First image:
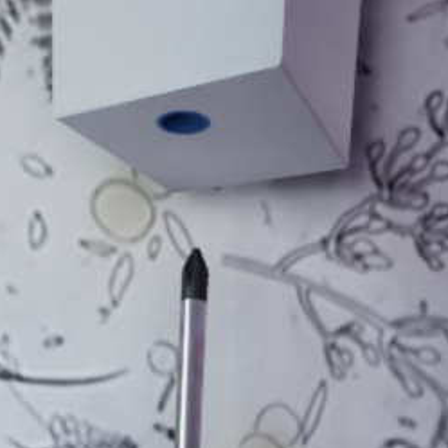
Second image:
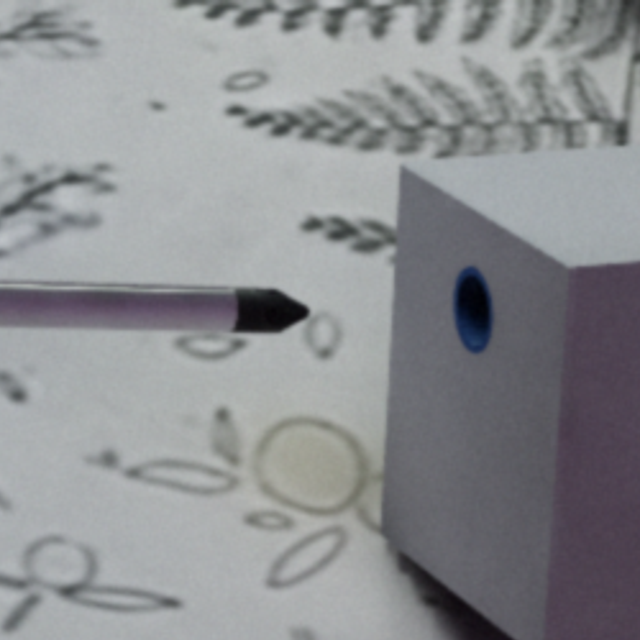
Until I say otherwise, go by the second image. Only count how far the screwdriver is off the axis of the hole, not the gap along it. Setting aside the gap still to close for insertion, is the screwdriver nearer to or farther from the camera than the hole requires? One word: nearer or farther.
nearer
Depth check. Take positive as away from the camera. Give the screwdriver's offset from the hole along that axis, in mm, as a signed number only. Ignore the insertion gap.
-4.8
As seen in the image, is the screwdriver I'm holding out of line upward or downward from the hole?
upward
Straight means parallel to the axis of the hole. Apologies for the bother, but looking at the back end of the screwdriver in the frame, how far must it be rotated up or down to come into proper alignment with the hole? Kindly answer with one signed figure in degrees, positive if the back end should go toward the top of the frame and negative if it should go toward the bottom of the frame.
-6°
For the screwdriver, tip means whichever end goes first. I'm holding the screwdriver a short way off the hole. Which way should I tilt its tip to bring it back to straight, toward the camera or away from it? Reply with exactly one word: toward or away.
toward
